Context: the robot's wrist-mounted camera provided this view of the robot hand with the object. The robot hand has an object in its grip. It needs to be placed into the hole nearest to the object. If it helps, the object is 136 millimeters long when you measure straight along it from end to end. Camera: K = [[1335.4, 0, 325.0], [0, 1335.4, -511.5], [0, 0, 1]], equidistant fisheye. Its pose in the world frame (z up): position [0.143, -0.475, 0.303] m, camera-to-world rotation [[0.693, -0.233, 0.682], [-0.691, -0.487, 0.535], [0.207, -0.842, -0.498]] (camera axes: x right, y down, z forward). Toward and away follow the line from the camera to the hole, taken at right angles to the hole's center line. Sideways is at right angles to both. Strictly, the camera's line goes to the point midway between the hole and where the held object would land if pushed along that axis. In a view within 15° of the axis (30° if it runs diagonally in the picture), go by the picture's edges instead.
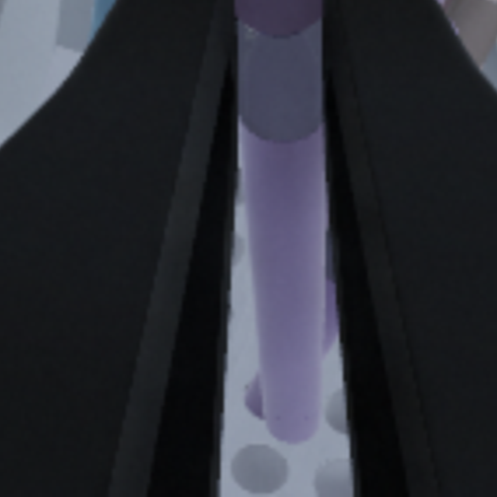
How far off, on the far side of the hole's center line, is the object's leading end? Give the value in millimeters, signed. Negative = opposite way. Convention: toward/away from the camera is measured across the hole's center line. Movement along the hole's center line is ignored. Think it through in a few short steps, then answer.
Bottom at (293, 421), hole at (260, 468)
Gap along the axis ≈ 18.0 mm
Pushed straight in, it lands at (272, 454)
Its miss has a component of 18.2 px away from the camera
Scale that way ≈ 5.44 px/mm
Offset = 18.2 / 5.44 = 3.3 mm
Answer: +3.3

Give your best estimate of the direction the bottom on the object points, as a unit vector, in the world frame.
[0.16, -0.12, -0.98]

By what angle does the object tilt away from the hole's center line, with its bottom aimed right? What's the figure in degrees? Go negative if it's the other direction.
+10

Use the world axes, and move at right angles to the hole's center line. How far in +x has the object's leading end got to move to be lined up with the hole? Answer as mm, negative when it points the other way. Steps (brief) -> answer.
Move right ≈ -0.4 mm, along [0.30, -0.95, 0.00]
Move away from the camera ≈ -3.4 mm, along [0.95, 0.30, 0.00]
x: -0.4 × 0.3 + -3.4 × 0.95 = -3.4 mm
Answer: -3.4

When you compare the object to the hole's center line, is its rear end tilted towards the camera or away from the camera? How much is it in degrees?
6° towards

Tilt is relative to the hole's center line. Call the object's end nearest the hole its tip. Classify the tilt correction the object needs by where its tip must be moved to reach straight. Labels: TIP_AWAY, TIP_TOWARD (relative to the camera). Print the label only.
TIP_TOWARD

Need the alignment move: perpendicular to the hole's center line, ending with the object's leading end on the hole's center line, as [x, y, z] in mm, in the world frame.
[-3.3, -0.6, 0.0]

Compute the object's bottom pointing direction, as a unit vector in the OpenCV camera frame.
[-0.01, 0.85, 0.53]

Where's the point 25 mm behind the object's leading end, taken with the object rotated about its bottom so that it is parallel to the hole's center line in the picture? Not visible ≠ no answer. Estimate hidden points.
(327, 366)
